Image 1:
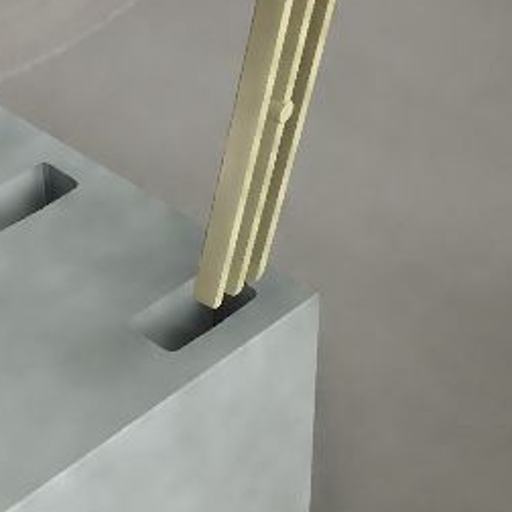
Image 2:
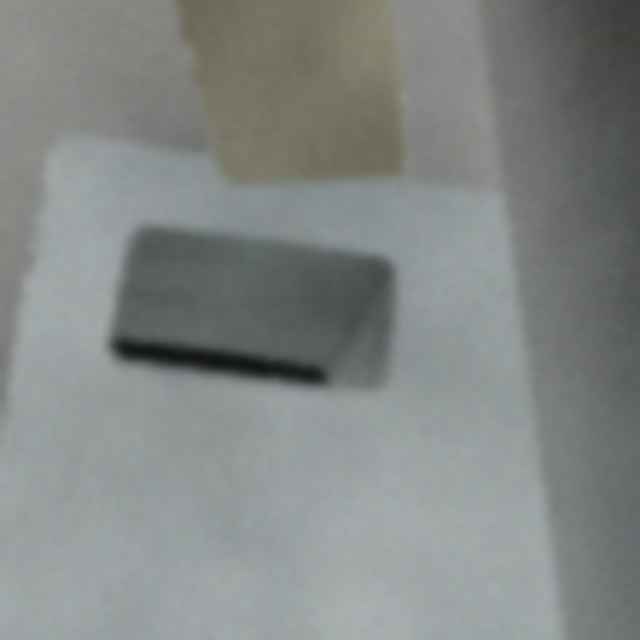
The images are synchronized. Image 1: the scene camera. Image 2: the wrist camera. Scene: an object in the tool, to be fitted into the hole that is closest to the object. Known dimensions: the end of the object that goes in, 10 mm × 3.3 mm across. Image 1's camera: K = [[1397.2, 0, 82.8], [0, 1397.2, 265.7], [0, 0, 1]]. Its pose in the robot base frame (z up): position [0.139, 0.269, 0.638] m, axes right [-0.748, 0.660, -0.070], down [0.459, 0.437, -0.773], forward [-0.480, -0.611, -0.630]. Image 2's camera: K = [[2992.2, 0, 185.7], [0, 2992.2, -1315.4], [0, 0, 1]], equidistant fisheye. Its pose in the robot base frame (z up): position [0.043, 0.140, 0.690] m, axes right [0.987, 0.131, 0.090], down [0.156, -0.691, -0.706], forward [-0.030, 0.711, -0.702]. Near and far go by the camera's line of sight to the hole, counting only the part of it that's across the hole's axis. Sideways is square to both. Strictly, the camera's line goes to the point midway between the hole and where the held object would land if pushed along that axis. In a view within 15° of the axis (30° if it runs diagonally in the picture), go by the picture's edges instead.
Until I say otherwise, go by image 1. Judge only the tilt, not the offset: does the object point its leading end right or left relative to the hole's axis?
Left
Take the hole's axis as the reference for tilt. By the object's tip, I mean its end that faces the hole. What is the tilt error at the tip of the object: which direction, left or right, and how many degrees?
Left, 12°
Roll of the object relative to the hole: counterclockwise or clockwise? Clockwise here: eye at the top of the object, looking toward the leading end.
Counterclockwise
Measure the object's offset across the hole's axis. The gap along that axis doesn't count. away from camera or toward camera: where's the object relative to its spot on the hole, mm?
toward camera, 5.7 mm
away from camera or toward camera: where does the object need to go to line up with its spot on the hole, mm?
away from camera, 5.7 mm
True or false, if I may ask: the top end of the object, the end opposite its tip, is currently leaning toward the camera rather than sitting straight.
False
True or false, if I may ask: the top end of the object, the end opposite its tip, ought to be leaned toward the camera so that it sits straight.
True
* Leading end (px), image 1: (227, 289)
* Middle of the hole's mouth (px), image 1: (194, 308)
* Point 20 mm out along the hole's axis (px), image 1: (190, 164)
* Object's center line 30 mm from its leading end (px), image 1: (290, 35)
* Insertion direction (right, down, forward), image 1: [0.07, 0.77, 0.63]
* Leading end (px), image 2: (315, 154)
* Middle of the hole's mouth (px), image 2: (255, 306)
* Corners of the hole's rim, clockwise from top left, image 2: (127, 218), (401, 256), (386, 394), (106, 356)
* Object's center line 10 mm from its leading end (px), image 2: (301, 75)
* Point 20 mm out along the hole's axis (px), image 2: (303, 205)
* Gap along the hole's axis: 7.6 mm
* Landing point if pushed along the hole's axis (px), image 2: (297, 194)
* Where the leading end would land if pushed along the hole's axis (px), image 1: (227, 341)
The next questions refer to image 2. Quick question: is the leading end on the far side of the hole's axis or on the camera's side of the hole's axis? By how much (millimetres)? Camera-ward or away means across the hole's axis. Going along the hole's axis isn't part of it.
Far side, 6.8 mm
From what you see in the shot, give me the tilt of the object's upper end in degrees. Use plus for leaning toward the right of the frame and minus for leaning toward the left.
-13°
